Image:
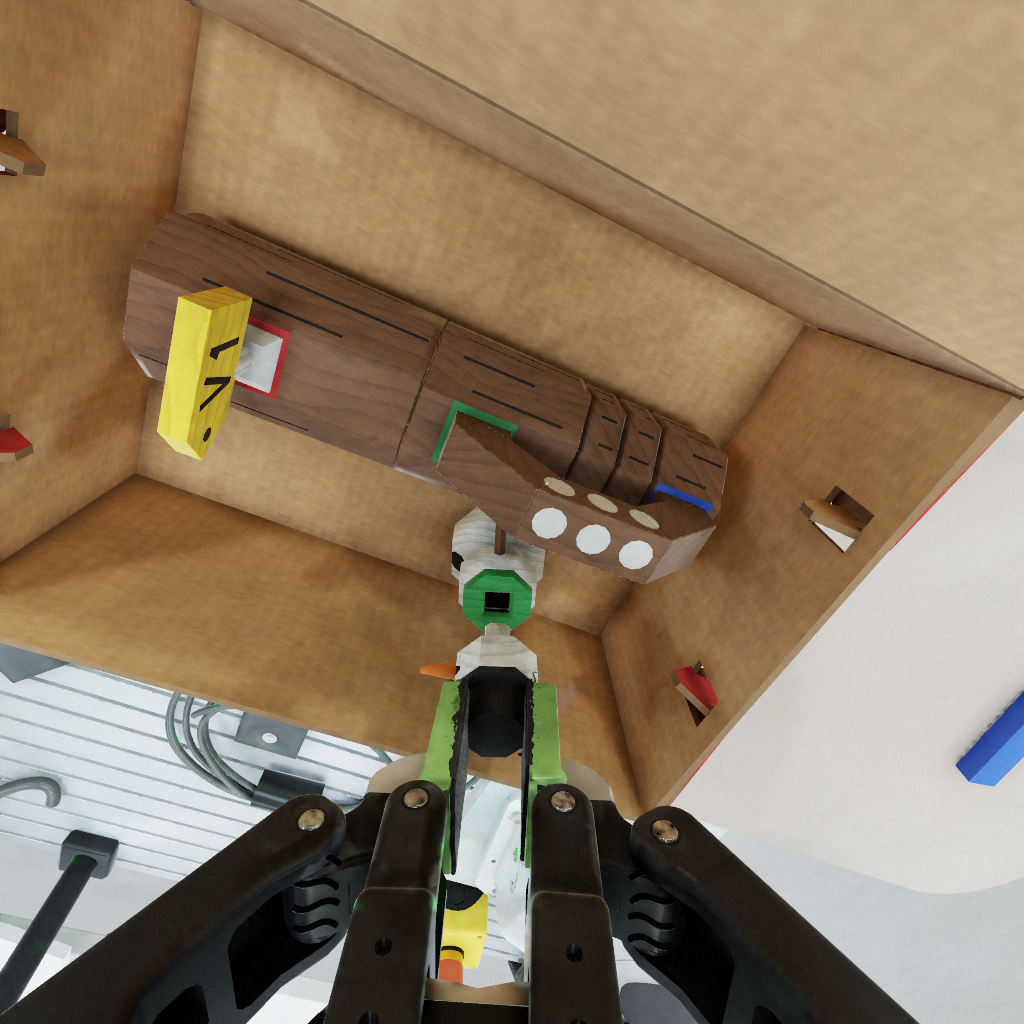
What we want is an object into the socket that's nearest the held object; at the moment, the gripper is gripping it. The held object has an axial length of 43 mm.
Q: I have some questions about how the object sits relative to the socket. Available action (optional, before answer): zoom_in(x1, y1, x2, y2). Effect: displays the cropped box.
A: zoom_in(410, 560, 550, 700)
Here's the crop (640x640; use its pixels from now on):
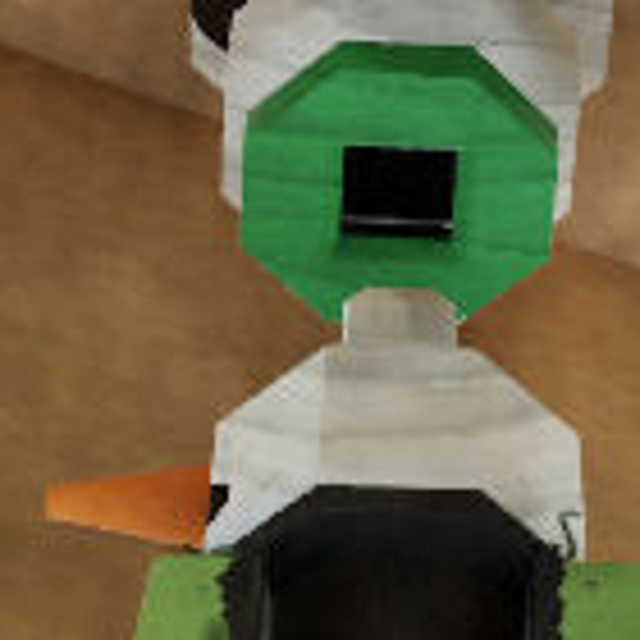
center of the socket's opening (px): (398, 203)
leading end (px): (399, 315)
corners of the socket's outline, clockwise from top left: (336, 147), (467, 153), (458, 257), (330, 252)
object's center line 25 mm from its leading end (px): (393, 575)
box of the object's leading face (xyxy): [352, 278, 447, 352]
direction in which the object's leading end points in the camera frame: [-0.01, -0.49, 0.87]
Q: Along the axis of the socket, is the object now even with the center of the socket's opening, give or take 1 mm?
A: no
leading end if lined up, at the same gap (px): (395, 342)
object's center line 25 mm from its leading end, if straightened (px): (394, 567)
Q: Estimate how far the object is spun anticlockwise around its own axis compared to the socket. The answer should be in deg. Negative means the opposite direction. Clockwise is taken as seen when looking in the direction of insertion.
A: 0.8
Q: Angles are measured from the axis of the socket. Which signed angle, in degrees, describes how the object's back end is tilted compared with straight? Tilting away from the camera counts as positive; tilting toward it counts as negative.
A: +1.6°
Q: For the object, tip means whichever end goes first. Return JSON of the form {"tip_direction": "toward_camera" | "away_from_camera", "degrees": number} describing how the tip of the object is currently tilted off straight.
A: {"tip_direction": "toward_camera", "degrees": 1.6}
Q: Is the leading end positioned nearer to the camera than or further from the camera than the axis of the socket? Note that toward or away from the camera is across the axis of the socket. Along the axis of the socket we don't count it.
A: nearer
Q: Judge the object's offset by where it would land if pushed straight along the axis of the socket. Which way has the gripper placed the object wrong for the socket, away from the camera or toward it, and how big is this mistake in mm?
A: Toward the camera, 2 mm.
